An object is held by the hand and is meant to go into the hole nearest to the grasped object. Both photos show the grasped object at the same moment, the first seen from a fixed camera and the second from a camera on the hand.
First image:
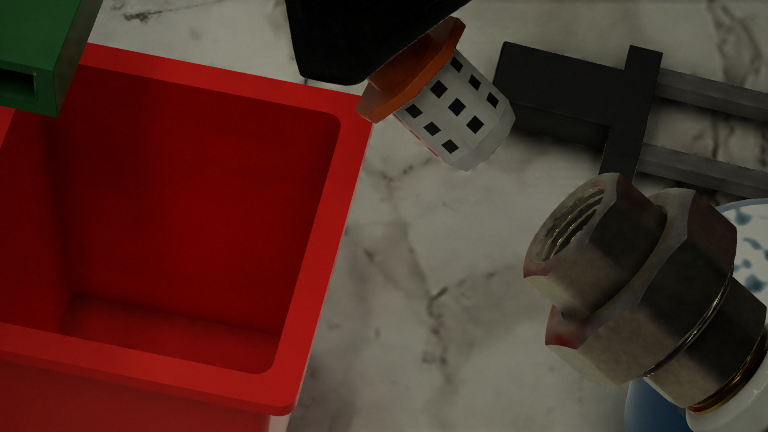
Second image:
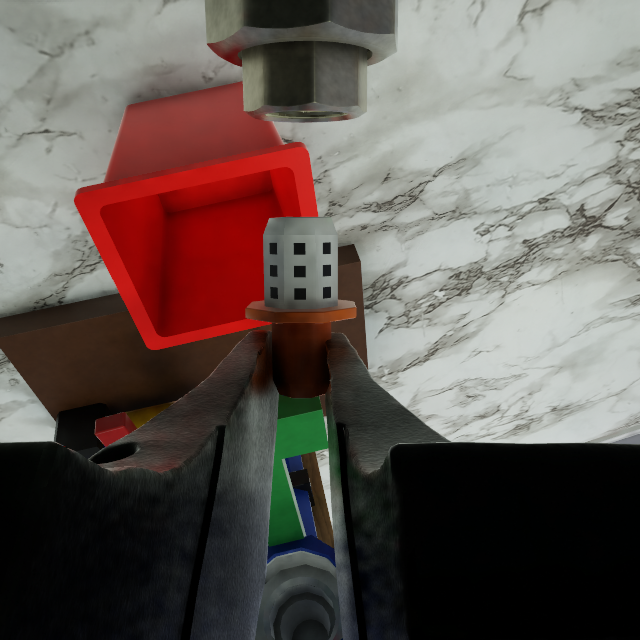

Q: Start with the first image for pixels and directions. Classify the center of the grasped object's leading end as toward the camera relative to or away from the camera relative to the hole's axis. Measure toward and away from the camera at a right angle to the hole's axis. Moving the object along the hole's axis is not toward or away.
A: away
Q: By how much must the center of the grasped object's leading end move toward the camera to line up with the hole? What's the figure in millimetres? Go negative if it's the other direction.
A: 1
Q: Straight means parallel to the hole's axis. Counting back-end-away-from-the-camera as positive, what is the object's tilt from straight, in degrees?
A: -2 degrees
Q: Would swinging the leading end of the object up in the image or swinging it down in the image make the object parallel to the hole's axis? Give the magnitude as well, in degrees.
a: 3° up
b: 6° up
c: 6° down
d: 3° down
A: a
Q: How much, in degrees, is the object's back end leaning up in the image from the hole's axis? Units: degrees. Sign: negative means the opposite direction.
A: 3
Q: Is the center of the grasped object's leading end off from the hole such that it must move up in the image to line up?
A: no
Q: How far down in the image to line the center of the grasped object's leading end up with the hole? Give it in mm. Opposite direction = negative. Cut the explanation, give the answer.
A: 1
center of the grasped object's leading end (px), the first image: (487, 143)
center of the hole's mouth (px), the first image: (567, 222)
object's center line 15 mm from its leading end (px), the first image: (434, 91)
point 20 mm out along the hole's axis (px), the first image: (493, 157)
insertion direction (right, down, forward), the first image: [0.74, 0.63, 0.25]
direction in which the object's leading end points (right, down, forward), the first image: [0.70, 0.66, 0.28]
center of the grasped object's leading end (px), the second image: (300, 217)
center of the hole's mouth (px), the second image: (306, 116)
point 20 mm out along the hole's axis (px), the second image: (307, 206)
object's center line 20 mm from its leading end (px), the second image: (301, 302)
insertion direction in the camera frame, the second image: [-0.01, -0.98, -0.21]
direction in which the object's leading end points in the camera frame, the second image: [-0.01, -0.99, -0.15]
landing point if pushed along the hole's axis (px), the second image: (298, 116)
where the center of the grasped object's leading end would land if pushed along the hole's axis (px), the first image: (570, 216)
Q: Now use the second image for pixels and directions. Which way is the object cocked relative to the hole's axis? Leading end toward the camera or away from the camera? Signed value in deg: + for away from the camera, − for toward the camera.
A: 3
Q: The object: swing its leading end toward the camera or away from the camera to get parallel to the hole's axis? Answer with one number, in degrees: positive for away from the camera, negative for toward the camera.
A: -3
